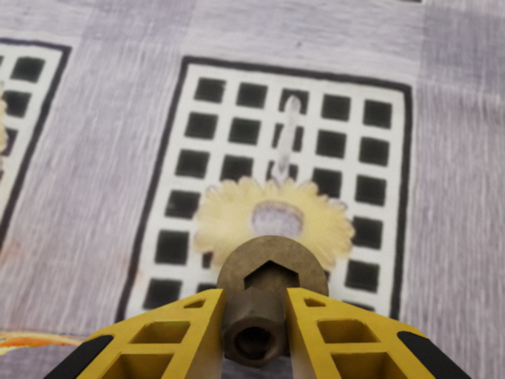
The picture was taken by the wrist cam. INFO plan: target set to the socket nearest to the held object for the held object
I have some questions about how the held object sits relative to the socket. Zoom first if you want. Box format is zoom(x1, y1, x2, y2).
zoom(180, 219, 340, 379)
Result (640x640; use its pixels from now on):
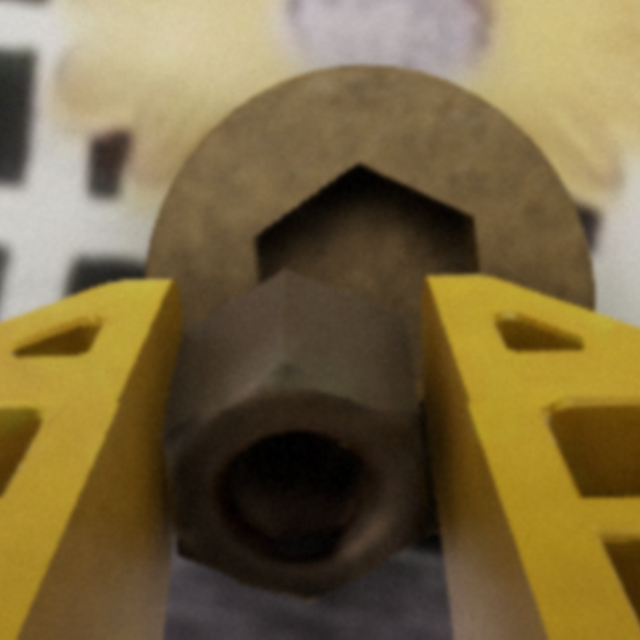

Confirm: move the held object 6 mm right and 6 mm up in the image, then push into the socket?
Not yet. Tilt the held object's back end 29° up in the image, pivoting on its leading end. Then make that move, and slide it straight in.
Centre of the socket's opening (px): x=369, y=293
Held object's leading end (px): x=296, y=375
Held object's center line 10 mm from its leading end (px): x=296, y=465
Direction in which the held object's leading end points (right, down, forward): [0.01, -0.26, 0.97]
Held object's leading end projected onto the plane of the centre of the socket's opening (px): x=296, y=365
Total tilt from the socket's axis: 29°
